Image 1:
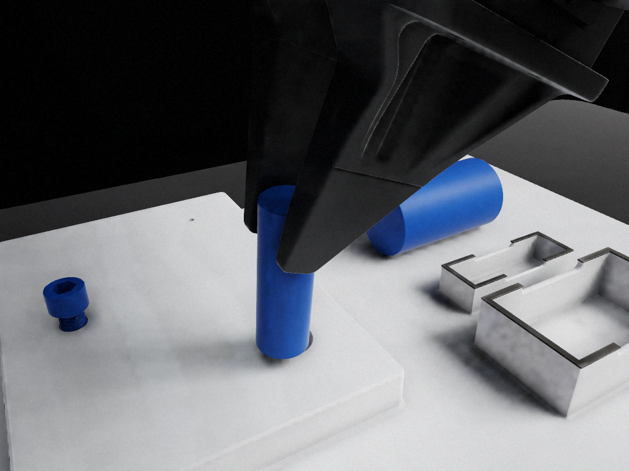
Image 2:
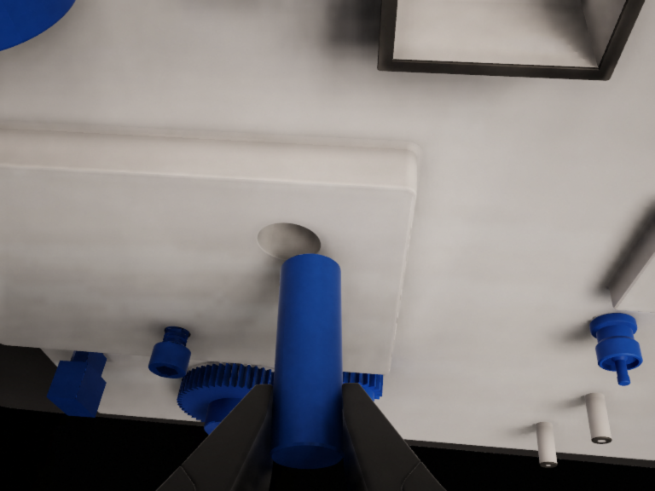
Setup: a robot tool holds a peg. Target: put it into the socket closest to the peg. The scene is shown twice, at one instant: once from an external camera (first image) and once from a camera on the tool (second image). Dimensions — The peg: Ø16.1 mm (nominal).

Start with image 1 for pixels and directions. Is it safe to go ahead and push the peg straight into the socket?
Not yet. Swing the peg's rear end 4.3° left and 3.9° away from the camera, pivoting on its leading end. Move the peg 1.4 mm right and 7.5 mm away from the camera. Then slide it straight in.
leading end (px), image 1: (282, 341)
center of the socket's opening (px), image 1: (286, 338)
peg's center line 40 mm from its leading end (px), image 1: (287, 230)
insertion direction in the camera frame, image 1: [0.01, 0.87, 0.49]
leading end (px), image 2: (310, 270)
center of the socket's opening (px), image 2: (288, 242)
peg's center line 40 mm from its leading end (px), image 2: (307, 414)
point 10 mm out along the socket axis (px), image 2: (283, 274)
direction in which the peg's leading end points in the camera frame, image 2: [0.00, -0.79, 0.61]
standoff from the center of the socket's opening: 5.4 mm
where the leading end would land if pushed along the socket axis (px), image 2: (312, 253)
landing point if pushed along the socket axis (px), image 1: (282, 354)
